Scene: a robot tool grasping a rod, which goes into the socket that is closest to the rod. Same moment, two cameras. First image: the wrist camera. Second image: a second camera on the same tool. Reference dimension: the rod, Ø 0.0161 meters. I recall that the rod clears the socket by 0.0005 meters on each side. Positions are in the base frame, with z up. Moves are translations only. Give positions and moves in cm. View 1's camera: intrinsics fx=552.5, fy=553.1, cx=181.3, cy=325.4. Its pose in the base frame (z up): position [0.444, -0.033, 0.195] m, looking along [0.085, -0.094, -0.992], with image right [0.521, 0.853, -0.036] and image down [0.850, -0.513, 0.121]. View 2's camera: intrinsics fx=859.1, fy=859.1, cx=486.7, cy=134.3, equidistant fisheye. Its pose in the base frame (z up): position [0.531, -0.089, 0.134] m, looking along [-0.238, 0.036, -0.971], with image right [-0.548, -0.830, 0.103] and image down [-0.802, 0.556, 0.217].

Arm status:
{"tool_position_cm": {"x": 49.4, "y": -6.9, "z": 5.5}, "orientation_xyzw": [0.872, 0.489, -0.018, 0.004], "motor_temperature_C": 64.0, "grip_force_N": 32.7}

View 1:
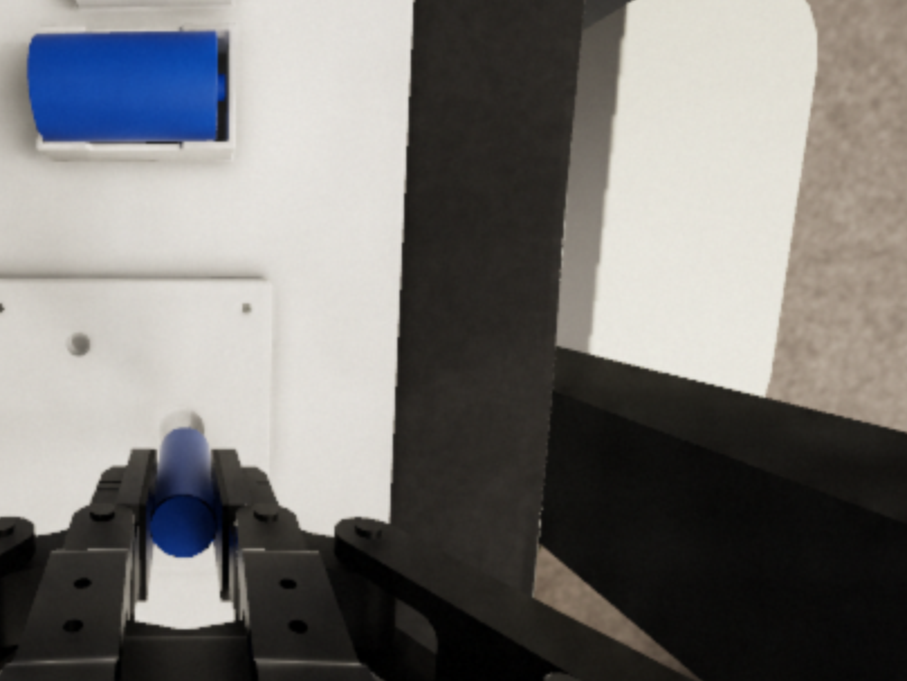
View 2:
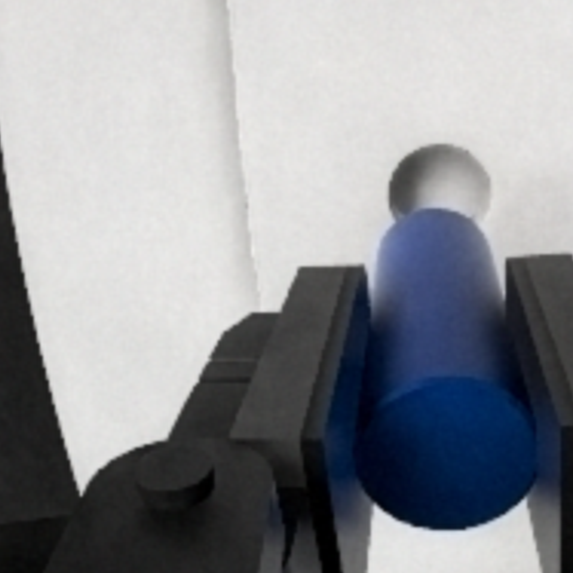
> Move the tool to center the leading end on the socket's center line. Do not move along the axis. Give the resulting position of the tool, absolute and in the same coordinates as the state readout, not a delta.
{"x": 49.4, "y": -7.2, "z": 5.5}
